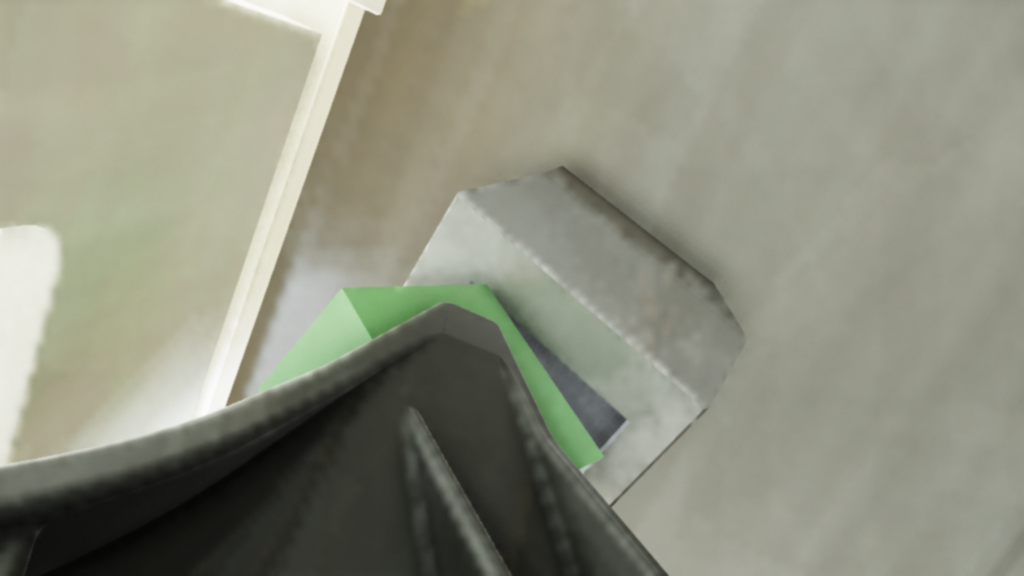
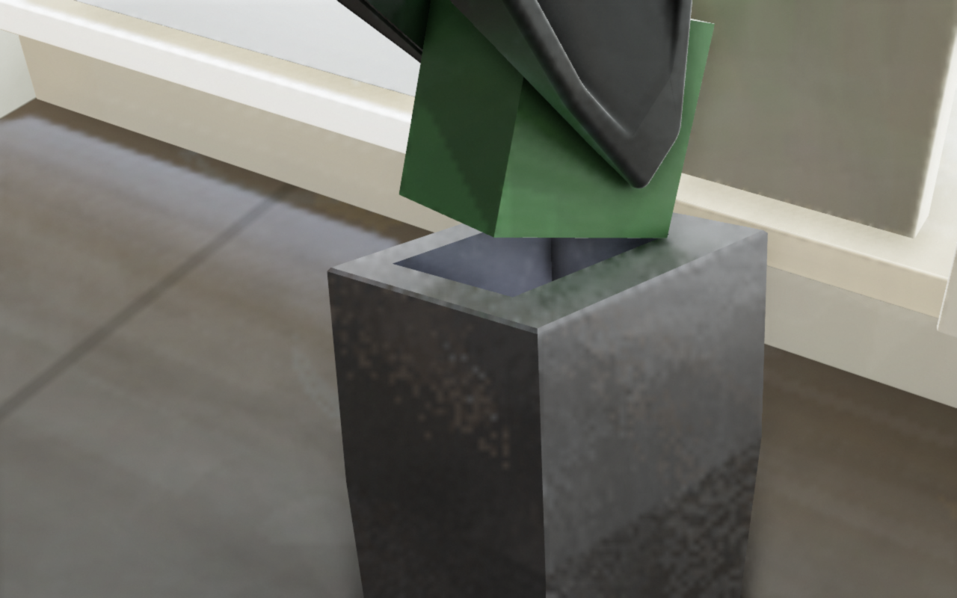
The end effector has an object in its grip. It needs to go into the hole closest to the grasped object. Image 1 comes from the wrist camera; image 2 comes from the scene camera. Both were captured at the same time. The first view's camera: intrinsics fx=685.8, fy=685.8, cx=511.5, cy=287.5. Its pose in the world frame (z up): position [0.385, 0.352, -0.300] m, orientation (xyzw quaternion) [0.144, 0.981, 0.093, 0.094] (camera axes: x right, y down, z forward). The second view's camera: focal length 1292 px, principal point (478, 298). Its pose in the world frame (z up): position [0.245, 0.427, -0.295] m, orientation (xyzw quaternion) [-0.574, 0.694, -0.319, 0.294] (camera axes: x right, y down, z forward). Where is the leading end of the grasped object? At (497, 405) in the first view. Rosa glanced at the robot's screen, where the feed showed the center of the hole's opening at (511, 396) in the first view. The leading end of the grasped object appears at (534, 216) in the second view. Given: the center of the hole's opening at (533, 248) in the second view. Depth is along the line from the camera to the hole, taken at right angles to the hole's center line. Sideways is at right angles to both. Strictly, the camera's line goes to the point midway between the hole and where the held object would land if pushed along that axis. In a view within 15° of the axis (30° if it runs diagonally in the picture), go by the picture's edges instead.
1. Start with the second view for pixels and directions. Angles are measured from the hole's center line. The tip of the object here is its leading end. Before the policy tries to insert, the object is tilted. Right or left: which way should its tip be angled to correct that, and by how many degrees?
Right, 13 degrees

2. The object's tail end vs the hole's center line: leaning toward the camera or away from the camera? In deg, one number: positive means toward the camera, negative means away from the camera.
-5

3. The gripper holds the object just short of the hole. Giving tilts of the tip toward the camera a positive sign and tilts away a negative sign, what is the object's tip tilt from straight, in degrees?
+5°

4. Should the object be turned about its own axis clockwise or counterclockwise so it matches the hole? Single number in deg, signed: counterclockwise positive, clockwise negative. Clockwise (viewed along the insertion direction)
8

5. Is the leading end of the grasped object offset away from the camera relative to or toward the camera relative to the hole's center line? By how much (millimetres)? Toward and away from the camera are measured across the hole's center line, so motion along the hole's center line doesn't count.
0.1 mm toward

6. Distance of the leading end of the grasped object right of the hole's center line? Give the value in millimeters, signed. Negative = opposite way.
0.4

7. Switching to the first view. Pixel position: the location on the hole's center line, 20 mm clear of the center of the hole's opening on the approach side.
(457, 439)

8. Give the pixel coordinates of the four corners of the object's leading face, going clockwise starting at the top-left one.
(486, 283), (604, 456), (508, 528), (409, 363)

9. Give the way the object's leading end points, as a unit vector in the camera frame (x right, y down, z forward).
[0.55, -0.02, 0.83]

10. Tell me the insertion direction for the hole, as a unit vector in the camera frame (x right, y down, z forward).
[0.46, -0.24, 0.85]

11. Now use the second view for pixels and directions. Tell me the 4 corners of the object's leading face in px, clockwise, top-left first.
(398, 194), (568, 199), (667, 238), (493, 237)

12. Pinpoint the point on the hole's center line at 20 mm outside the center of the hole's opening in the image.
(529, 133)

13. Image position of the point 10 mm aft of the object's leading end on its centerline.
(545, 158)

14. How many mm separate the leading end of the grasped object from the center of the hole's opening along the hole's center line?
5.6 mm

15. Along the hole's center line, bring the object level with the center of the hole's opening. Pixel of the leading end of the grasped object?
(535, 248)

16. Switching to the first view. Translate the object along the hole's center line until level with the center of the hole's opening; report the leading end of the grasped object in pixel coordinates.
(511, 394)
